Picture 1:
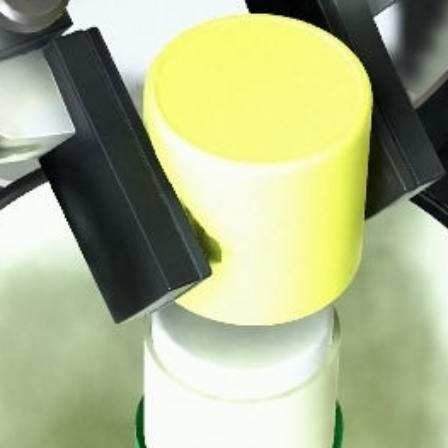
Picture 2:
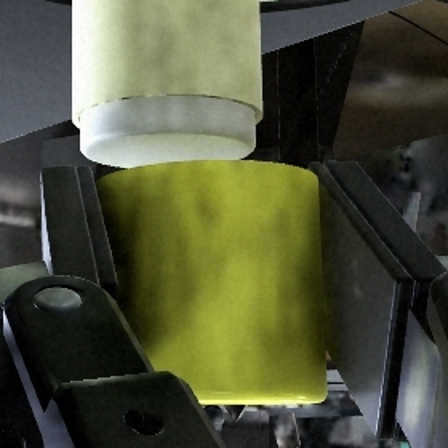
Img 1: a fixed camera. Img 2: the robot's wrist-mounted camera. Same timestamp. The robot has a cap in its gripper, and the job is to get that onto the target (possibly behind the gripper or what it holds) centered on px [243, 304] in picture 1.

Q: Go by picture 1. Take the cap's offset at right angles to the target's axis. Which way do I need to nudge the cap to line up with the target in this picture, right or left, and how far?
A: Left, 1 mm
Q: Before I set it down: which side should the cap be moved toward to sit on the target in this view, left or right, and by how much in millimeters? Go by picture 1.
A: Left, 1 millimeter
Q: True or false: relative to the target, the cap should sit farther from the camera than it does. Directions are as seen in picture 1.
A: False
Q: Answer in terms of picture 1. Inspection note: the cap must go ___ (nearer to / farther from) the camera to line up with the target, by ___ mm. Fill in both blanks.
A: Nearer to, 6 mm
